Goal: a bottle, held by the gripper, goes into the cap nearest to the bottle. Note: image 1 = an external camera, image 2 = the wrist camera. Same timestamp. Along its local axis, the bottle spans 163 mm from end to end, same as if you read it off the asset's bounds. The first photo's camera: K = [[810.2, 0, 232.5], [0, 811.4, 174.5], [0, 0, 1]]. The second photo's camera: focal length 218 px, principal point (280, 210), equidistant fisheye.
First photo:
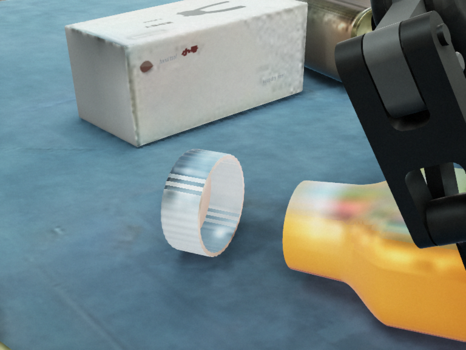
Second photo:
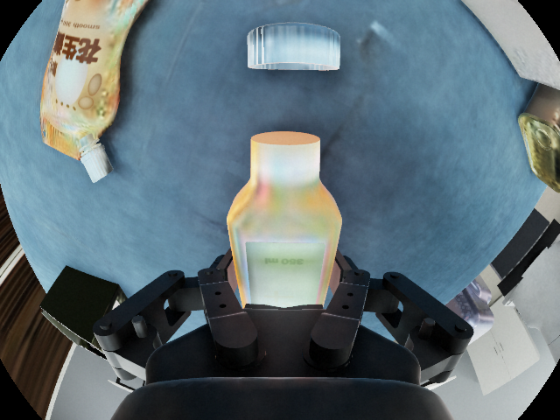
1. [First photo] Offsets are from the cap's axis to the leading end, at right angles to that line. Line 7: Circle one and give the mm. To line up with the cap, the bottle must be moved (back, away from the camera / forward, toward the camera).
Back, away from the camera, 3.3 mm
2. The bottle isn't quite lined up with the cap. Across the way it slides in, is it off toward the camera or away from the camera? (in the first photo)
toward
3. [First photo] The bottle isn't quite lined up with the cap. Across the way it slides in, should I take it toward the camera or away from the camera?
away
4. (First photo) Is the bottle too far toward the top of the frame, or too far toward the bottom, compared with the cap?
Too far toward the bottom
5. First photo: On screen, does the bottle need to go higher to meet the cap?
Yes
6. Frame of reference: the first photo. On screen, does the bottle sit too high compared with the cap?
No
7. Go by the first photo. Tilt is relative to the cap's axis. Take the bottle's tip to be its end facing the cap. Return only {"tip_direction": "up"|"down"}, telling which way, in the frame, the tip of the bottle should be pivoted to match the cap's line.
{"tip_direction": "up"}
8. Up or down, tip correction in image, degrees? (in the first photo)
Up 2°
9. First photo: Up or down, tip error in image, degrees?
Down 2°
